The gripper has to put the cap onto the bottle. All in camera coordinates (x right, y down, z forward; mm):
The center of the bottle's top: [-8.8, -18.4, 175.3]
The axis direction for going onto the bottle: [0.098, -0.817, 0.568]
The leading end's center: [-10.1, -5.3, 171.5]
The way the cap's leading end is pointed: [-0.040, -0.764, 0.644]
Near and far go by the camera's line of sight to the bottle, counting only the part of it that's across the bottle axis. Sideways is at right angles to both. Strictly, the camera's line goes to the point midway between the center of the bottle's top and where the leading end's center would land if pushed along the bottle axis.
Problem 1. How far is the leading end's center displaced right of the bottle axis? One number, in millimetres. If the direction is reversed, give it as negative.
0.6

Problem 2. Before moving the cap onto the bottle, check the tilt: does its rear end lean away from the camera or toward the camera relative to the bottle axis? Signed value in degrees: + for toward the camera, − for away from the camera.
6.5

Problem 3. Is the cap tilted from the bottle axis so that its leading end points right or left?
Left

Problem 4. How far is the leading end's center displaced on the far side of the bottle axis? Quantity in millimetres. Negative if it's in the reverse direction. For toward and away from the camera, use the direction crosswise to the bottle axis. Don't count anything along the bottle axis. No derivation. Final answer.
4.3
